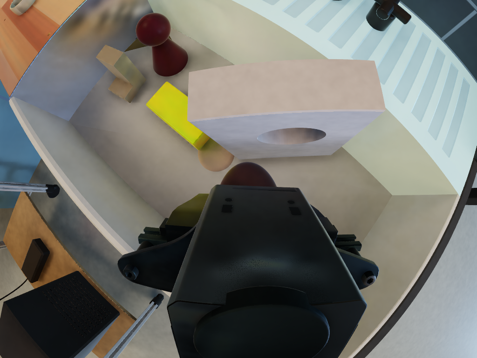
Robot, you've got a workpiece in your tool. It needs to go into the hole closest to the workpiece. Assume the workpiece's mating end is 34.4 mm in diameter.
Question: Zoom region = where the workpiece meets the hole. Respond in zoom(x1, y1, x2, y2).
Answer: zoom(120, 50, 340, 270)
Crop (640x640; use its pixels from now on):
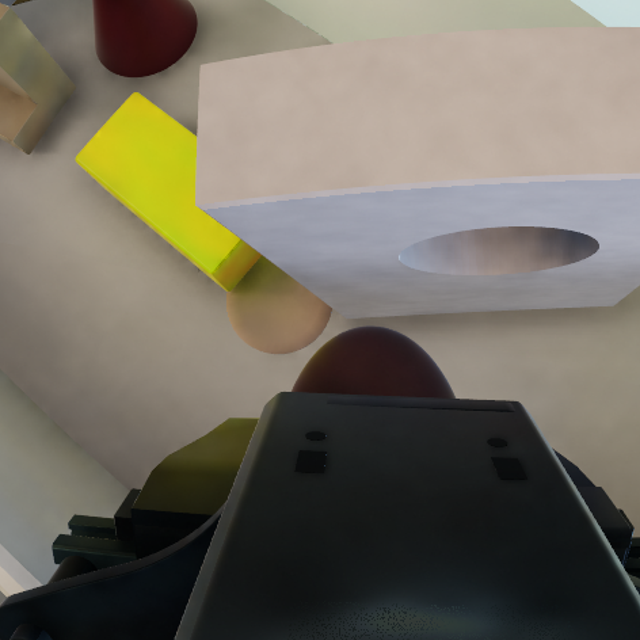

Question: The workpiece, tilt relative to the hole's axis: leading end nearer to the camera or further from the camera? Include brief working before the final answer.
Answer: If it were straight, the workpiece would be seen about 83° from end-on
It's seen about 68° from end-on
Its back end leans 83 - 68 = 15° nearer to the camera, so its leading end points further from the camera
Answer: further

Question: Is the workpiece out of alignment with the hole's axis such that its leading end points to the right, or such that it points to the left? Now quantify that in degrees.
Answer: left, 2°

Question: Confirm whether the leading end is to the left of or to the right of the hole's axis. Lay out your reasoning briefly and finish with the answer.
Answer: Leading end at (368, 330), hole at (499, 254)
Gap along the axis ≈ 13.2 mm
Pushed straight in, it lands at (366, 268)
Its miss has a component of 134.2 px to the left
Scale that way ≈ 4.92 px/mm
Offset = 134.2 / 4.92 = 27.3 mm
Answer: left

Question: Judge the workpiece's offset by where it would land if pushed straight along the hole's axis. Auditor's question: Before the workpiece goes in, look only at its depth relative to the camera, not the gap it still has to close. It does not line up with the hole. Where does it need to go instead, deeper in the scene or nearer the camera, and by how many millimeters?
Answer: Nearer the camera, 7.0 mm

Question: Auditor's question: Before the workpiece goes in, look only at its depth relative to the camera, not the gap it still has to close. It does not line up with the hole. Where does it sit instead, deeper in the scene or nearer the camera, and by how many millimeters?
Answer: Deeper in the scene, 7.0 mm

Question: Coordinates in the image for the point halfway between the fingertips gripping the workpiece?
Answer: (373, 460)

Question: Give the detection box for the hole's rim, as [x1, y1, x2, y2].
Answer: [399, 226, 598, 275]

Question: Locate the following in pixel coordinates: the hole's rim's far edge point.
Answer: (491, 274)

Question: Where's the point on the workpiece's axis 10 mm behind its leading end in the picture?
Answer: (370, 376)

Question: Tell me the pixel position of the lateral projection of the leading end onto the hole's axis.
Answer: (503, 320)
